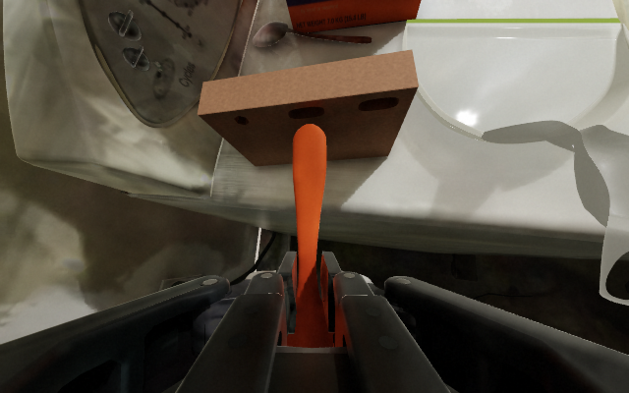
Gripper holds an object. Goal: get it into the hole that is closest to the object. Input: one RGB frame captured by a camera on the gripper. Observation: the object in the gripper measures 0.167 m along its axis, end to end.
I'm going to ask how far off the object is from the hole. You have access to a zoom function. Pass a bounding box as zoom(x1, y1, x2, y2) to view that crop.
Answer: zoom(190, 40, 400, 250)
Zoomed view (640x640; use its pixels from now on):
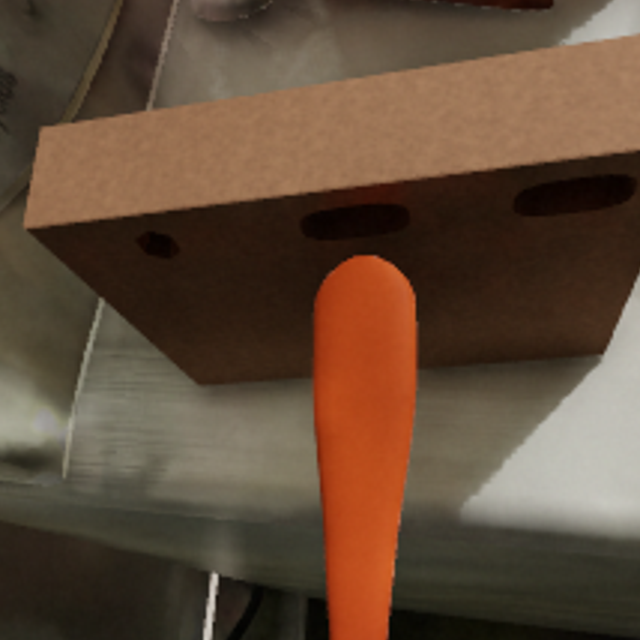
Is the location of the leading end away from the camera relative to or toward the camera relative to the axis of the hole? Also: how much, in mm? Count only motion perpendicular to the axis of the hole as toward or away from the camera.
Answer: toward, 4.3 mm
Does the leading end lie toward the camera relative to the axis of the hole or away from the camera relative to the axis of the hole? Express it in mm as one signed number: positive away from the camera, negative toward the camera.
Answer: -4.3
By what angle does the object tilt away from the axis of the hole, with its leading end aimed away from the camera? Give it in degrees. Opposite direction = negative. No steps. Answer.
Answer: -6.5
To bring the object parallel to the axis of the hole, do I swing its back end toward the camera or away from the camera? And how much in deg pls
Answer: toward, 6.5°
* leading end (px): [364, 262]
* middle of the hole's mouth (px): [354, 222]
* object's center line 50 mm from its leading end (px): [364, 486]
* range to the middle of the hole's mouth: 15.1 cm
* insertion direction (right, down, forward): [0.00, -0.96, 0.27]
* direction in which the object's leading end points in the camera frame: [-0.01, -0.99, 0.16]
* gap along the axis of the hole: 13.7 mm
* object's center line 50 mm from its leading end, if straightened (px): [363, 480]
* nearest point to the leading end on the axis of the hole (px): [354, 273]
